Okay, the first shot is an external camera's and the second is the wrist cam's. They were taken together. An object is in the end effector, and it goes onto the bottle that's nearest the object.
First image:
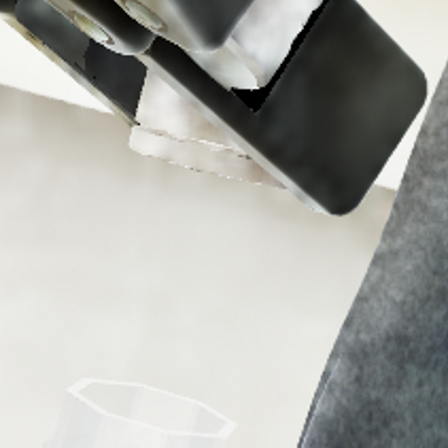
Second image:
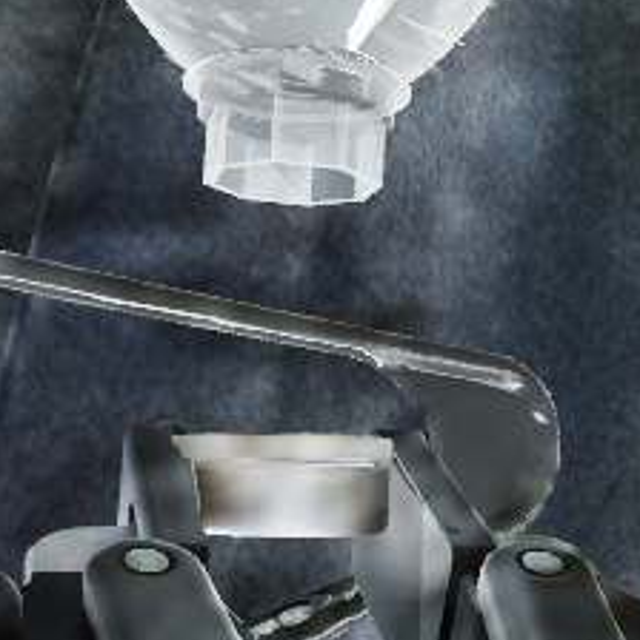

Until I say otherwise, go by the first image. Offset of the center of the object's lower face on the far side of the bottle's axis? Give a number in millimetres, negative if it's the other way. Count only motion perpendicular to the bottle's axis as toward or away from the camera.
3.7
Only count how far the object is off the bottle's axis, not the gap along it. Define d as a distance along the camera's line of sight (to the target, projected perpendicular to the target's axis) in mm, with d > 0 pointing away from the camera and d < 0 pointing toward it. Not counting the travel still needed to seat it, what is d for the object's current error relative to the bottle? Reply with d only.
3.7
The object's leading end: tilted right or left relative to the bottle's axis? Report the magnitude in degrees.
2 degrees right
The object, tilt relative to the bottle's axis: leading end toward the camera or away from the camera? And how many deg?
3 degrees toward
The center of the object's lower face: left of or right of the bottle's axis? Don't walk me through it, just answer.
right
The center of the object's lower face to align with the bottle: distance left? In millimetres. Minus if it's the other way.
2.5
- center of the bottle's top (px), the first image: (153, 407)
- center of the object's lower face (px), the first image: (236, 172)
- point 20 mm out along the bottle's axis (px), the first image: (192, 260)
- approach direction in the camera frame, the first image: [-0.27, 0.95, 0.18]
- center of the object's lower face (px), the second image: (279, 439)
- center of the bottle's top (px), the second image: (291, 183)
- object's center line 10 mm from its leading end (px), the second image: (278, 518)
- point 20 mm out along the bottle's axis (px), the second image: (281, 340)
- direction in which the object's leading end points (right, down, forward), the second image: [0.03, -0.98, 0.19]
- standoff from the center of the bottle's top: 32.1 mm
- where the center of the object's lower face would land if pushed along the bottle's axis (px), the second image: (296, 192)
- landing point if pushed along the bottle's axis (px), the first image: (174, 406)
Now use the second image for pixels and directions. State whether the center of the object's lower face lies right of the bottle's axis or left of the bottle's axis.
right
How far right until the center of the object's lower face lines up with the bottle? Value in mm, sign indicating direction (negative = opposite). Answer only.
-0.7
